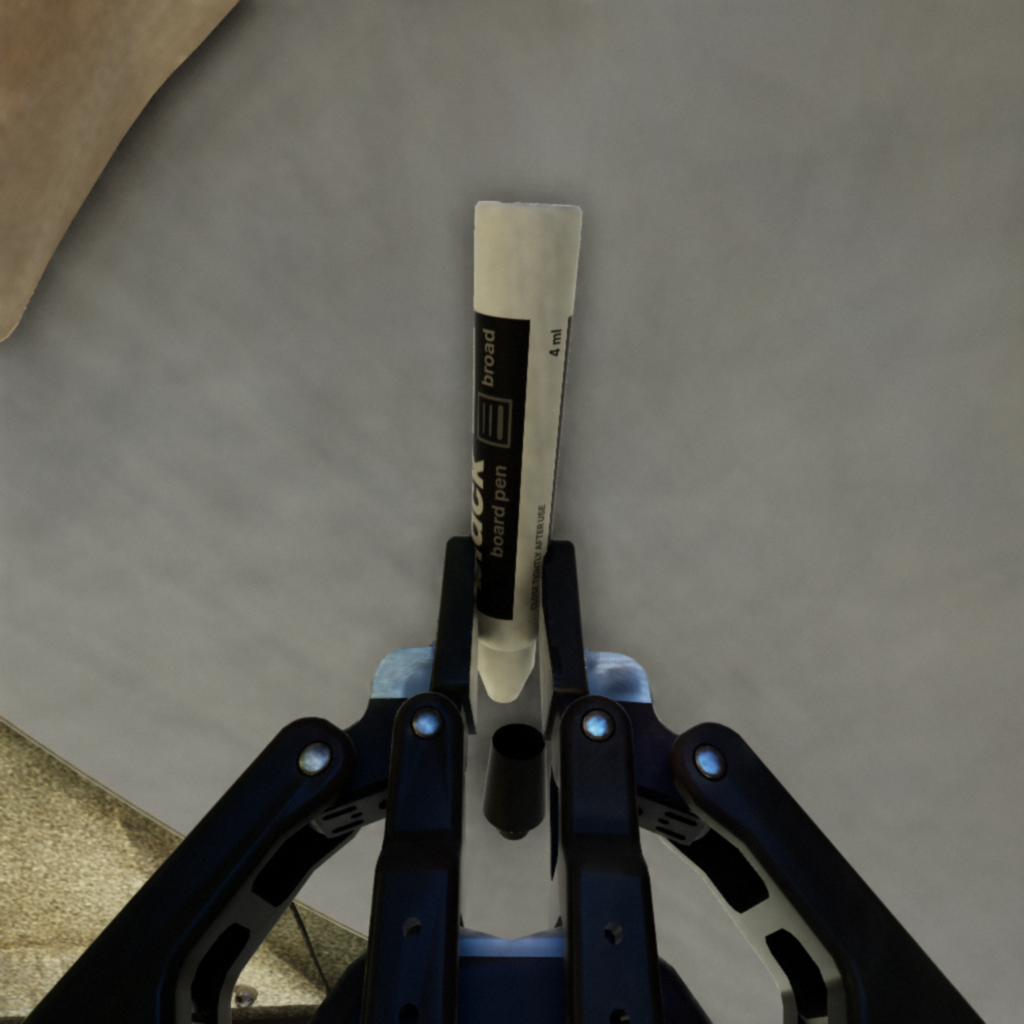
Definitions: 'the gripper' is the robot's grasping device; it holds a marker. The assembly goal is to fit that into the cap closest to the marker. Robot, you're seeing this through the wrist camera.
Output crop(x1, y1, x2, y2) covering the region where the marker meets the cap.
crop(320, 490, 680, 850)
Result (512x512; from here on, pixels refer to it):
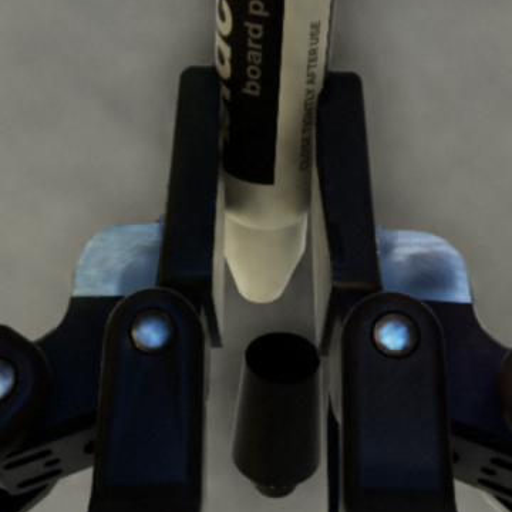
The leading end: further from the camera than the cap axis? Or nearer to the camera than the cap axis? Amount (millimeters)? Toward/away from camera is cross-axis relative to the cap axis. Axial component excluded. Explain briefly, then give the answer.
Leading end at x=260, y=286, cap at x=282, y=358
Gap along the axis ≈ 21.2 mm
Pushed straight in, it lands at x=255, y=382
Its miss has a component of 26.1 px nearer to the camera
Scale that way ≈ 3.72 px/mm
Offset = 26.1 / 3.72 = 7.0 mm
Answer: nearer, 7.0 mm
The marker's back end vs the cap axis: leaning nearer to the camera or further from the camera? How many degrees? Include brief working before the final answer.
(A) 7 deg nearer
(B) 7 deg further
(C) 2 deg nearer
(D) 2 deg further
If it were straight, the marker would be seen about 54° from end-on
It's seen about 47° from end-on
Its back end leans 54 - 47 = 7° nearer to the camera, so its leading end points further from the camera
Answer: A
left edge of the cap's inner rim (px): x=245, y=356
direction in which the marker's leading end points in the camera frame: [-0.05, 0.89, 0.46]
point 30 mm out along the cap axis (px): x=291, y=223
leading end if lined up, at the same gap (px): x=288, y=264
